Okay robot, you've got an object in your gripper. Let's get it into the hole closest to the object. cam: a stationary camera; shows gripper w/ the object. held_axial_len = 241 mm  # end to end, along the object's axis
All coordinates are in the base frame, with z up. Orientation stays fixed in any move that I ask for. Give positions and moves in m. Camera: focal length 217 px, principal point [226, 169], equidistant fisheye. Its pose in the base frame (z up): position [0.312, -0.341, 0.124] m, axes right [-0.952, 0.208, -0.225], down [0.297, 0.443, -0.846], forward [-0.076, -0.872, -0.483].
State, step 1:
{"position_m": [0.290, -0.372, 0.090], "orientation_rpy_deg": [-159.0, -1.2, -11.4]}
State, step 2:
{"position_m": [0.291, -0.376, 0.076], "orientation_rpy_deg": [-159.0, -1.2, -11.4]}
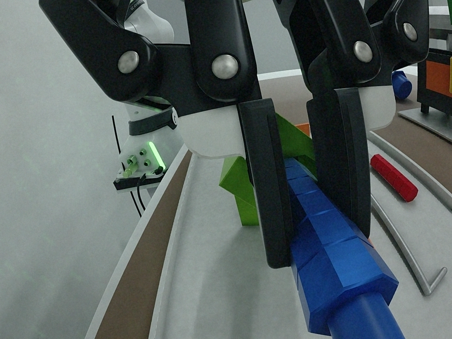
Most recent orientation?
[-159.0, -1.2, -11.4]
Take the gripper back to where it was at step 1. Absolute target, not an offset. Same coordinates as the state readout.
[0.290, -0.372, 0.090]
